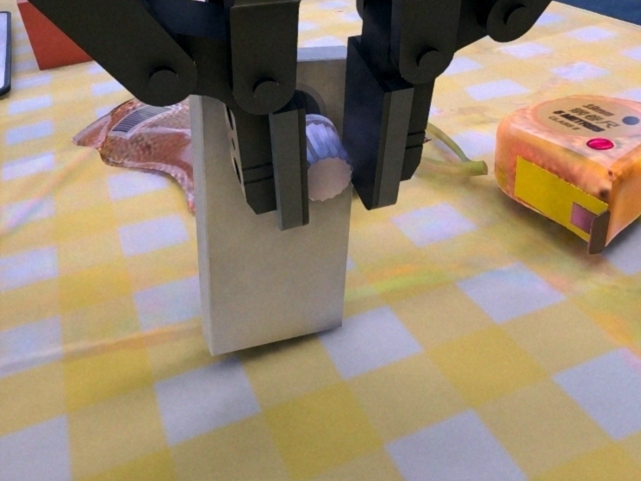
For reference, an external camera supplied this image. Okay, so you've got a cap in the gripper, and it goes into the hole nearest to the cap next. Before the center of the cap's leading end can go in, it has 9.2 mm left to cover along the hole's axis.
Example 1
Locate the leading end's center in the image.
[306, 141]
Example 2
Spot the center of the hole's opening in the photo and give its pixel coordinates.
[290, 121]
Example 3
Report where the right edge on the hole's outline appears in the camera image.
[320, 117]
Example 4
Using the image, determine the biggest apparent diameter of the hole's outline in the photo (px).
66
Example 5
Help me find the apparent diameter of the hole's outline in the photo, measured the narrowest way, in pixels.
58
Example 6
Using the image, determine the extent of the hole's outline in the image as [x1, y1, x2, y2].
[259, 89, 320, 152]
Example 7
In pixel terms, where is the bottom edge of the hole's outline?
[291, 152]
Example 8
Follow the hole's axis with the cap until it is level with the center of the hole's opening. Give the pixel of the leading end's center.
[293, 130]
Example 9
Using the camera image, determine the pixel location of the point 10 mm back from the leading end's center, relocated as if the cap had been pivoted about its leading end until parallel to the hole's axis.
[320, 155]
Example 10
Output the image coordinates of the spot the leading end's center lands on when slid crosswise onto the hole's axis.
[302, 133]
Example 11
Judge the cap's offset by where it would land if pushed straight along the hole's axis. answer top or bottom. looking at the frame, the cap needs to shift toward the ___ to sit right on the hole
top
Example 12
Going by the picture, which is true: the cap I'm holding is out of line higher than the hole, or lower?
lower
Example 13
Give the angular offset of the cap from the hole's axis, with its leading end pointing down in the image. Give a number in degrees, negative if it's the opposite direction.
-13
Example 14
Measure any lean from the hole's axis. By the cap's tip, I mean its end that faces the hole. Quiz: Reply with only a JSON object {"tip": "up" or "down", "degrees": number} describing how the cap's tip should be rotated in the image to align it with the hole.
{"tip": "down", "degrees": 13}
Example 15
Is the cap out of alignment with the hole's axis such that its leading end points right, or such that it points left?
Right
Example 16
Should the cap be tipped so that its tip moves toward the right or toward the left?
Its tip should move toward the left.
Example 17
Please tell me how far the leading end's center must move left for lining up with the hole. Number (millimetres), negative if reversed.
1
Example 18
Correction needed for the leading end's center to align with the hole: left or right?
Left
